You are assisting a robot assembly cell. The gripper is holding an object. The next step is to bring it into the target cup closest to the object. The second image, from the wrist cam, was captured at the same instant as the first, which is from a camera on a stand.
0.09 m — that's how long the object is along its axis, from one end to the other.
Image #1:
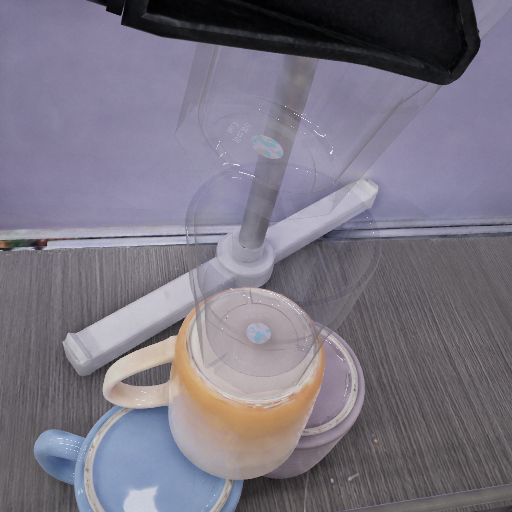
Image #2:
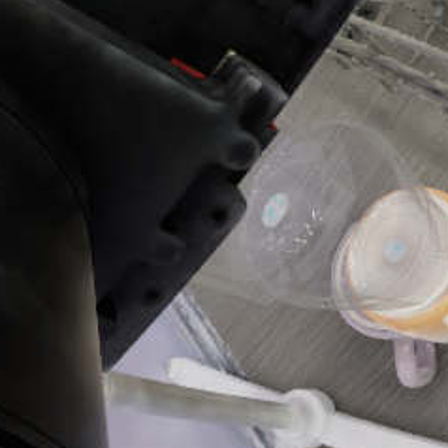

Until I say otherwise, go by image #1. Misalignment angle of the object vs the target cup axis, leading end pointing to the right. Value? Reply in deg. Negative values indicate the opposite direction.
-14

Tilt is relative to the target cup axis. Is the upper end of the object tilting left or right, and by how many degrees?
Right, 14 degrees

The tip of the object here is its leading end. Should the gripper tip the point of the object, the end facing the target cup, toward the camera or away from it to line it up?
Away from it

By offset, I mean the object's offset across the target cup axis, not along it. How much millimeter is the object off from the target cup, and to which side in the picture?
14.9 mm to the left

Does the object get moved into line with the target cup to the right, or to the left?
right

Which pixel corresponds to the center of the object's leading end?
(261, 158)

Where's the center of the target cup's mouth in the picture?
(284, 226)

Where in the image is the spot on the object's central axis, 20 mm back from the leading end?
(283, 115)

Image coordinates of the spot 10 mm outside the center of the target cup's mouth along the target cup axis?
(288, 209)

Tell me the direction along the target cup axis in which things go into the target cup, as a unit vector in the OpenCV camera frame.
[-0.13, 0.64, 0.76]

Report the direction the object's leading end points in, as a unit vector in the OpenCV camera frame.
[-0.38, 0.63, 0.67]

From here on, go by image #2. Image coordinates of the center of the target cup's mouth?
(317, 209)

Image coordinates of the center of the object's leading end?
(286, 216)

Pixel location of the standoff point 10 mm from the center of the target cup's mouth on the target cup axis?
(305, 202)

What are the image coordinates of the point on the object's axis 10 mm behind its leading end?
(266, 205)

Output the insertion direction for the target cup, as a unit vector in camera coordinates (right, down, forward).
[0.76, 0.34, 0.55]

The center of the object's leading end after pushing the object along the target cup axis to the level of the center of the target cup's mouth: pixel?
(330, 237)

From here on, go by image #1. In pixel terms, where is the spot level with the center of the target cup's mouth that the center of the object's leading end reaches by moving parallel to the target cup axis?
(250, 218)

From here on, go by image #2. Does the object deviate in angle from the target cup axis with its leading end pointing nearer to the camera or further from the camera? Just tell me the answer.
Nearer

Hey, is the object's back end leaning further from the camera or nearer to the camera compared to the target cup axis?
Further

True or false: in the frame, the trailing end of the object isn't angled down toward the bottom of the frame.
True

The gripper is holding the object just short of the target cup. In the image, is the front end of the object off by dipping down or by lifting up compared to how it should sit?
down
